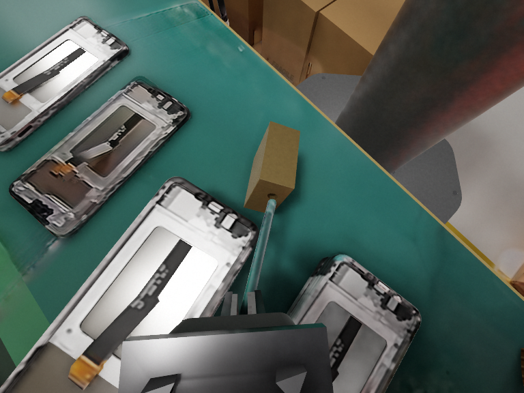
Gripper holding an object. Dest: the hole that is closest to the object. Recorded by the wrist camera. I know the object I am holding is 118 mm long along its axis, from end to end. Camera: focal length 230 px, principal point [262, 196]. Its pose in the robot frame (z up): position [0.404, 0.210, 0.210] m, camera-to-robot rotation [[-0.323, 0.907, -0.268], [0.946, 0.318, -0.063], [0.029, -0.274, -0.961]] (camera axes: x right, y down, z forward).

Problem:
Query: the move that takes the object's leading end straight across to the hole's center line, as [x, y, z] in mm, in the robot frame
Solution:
[2.0, 0.2, -9.5]

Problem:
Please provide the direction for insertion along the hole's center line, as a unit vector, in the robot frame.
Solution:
[-0.96, -0.16, -0.21]

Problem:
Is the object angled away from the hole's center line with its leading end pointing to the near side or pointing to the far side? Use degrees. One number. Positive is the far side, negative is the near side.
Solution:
-6

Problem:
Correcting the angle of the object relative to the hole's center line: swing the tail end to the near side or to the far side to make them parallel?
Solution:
near side

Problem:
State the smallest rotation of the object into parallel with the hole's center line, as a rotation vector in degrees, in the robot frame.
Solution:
[0, -6, 5]

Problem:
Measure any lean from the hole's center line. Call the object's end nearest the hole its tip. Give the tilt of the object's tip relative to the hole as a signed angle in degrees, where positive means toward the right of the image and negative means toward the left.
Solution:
+5°

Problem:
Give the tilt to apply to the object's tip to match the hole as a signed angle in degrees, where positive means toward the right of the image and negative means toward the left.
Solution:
-5°

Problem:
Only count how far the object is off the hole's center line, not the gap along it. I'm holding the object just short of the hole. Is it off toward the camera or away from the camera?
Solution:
It's off toward the camera.

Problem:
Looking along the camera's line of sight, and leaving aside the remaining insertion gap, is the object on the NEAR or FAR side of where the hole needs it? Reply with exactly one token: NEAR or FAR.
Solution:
NEAR

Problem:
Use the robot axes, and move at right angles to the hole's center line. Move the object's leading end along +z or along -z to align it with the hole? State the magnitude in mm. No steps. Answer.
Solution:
-z, 9 mm
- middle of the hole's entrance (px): [272, 196]
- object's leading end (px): [272, 200]
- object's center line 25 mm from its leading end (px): [263, 237]
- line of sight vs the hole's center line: 61 deg
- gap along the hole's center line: 8 mm
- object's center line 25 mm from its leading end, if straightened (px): [267, 236]
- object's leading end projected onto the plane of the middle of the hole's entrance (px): [274, 189]
